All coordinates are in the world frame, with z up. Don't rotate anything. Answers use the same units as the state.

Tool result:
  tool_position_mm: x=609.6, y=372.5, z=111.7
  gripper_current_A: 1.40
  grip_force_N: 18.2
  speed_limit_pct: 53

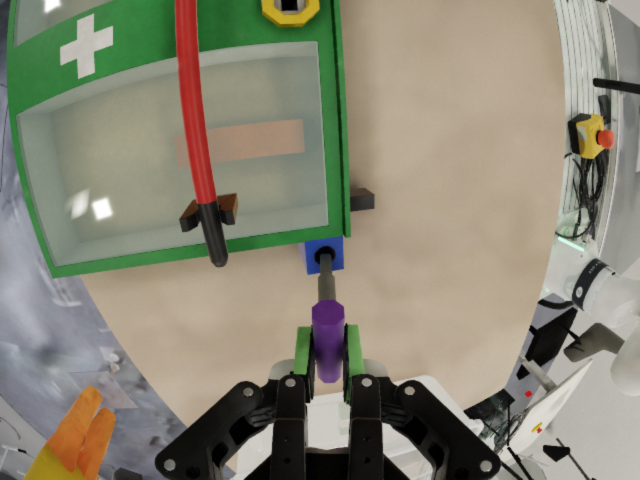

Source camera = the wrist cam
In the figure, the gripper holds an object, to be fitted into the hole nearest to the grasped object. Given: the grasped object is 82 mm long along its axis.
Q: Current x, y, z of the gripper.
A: x=609.6, y=372.5, z=111.7
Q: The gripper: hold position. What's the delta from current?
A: x=0.0, y=0.0, z=0.0
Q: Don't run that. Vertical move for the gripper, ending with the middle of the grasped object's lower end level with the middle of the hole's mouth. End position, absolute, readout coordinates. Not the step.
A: x=609.6, y=372.5, z=109.8
